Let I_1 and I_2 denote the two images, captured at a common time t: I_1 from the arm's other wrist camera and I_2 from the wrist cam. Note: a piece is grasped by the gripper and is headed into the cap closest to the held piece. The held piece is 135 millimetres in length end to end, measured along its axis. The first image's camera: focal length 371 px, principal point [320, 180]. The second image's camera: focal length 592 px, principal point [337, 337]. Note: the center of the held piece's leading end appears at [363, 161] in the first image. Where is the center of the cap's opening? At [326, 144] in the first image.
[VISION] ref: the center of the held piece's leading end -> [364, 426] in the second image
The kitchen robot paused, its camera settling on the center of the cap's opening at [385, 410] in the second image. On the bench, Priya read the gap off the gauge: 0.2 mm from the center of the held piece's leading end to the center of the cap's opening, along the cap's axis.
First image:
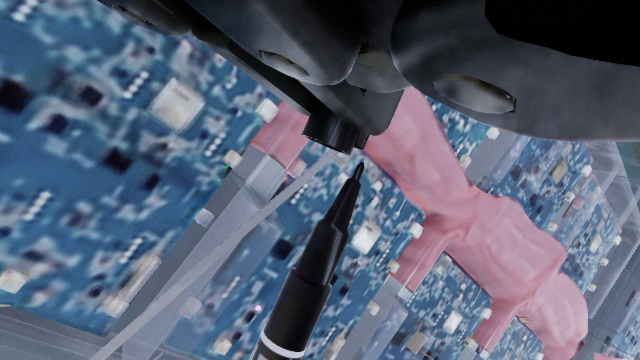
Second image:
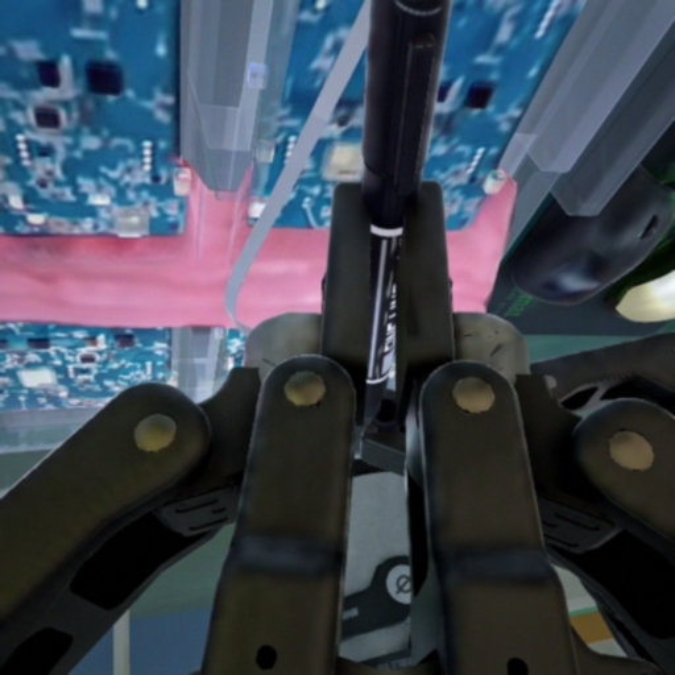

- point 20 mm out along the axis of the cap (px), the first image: [287, 233]
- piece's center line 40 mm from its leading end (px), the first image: [284, 337]
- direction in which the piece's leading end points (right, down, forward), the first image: [0.41, -0.91, -0.01]
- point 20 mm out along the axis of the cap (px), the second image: [389, 382]
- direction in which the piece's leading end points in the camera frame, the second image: [0.00, 0.51, 0.86]
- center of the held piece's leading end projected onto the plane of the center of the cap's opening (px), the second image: [364, 426]
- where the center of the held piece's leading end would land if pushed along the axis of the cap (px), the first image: [363, 161]
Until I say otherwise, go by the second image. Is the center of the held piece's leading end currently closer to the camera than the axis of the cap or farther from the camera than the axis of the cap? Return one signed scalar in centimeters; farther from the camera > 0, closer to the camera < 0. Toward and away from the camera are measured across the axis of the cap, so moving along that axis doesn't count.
-0.62
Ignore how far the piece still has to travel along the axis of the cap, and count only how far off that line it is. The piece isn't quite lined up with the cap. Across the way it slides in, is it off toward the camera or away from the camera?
toward
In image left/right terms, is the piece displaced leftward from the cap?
Yes
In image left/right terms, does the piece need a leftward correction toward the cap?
No
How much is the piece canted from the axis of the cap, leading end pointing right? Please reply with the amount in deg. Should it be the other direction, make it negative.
-1
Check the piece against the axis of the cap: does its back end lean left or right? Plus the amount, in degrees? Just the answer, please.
right, 1 degree
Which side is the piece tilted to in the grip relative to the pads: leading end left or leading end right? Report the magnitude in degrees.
left, 1 degree
